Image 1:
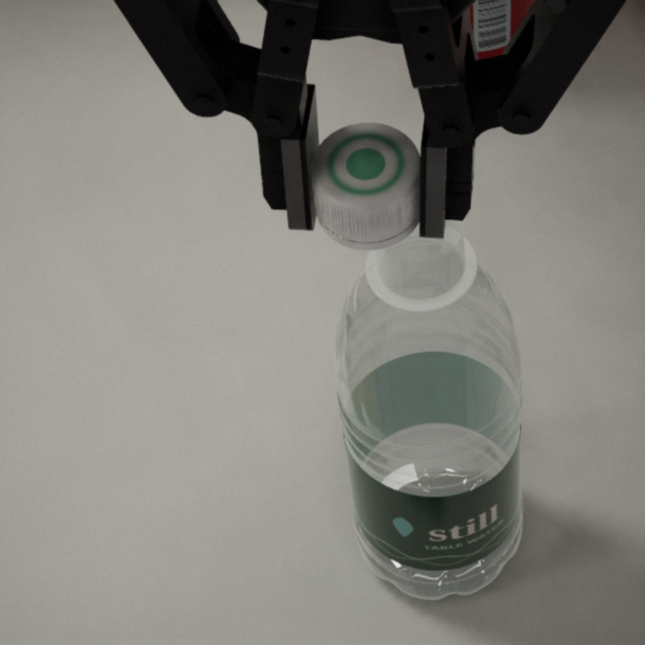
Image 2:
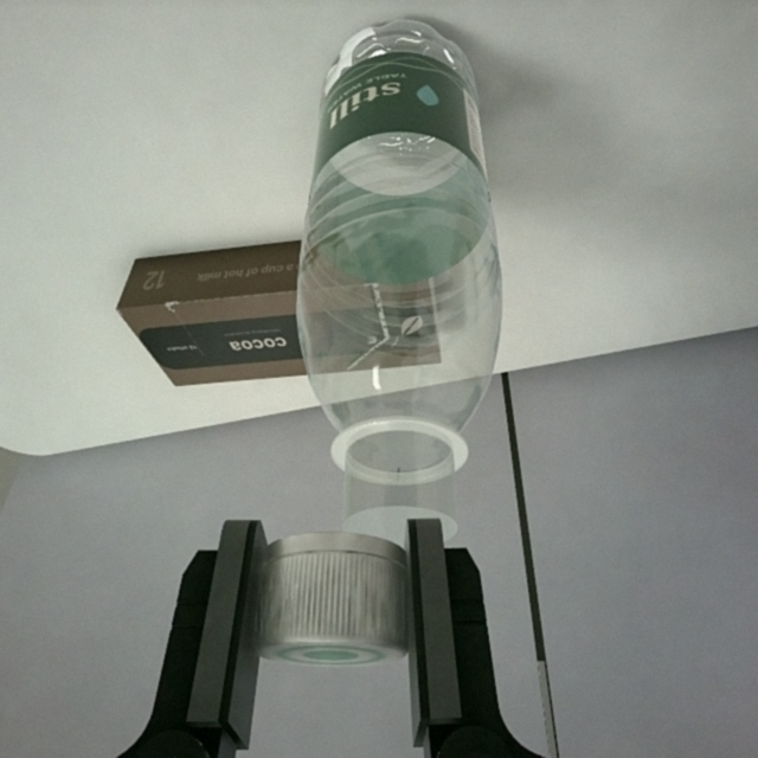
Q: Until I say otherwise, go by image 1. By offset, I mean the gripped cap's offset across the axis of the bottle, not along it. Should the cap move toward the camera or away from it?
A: toward
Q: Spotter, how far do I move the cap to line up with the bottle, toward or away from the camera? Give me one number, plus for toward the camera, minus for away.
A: +3 mm
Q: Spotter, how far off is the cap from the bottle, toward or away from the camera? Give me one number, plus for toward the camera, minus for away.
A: -3 mm
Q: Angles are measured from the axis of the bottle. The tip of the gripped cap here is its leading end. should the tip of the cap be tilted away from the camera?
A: no
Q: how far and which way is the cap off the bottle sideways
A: 13 mm left
